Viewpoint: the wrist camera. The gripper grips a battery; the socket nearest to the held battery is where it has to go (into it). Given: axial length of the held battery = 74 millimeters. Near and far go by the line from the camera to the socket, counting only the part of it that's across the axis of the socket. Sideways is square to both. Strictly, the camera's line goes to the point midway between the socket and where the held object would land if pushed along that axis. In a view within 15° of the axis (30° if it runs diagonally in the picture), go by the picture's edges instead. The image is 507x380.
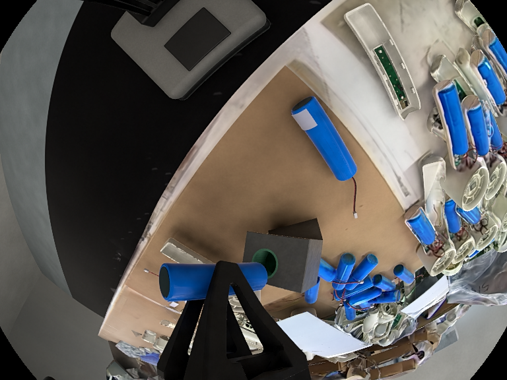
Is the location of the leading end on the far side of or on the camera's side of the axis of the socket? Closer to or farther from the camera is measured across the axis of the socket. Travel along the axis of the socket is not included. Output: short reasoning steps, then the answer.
Leading end at (257, 276), socket at (264, 263)
Gap along the axis ≈ 20.5 mm
Pushed straight in, it lands at (270, 273)
Its miss has a component of 4.9 px towards the camera
Scale that way ≈ 0.99 px/mm
Offset = 4.9 / 0.99 = 4.9 mm
So: Camera's side
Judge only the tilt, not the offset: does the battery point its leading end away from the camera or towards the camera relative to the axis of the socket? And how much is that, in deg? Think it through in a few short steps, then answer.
If it were straight, the battery would be seen about 34° from end-on
It's seen about 45° from end-on
Its rear end leans 45 - 34 = 11° away from the camera, so its leading end points towards the camera
So: 11° towards
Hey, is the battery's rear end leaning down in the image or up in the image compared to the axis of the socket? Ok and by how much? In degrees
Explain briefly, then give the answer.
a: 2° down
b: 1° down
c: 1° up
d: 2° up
Leading end at (257, 276)
50 mm back along its center line: (200, 281)
If it were straight, that would be at (210, 283)
The difference has a component of 2.6 px up in the image
At about 1.62 px/mm, that's 2.6 / 1.62 = 1.6 mm
Its rear end leans asin(1.6 / 50) = 2° that way, so its leading end points down in the image
So: d
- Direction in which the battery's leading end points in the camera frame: [0.72, 0.21, 0.67]
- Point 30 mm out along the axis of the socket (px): (243, 265)
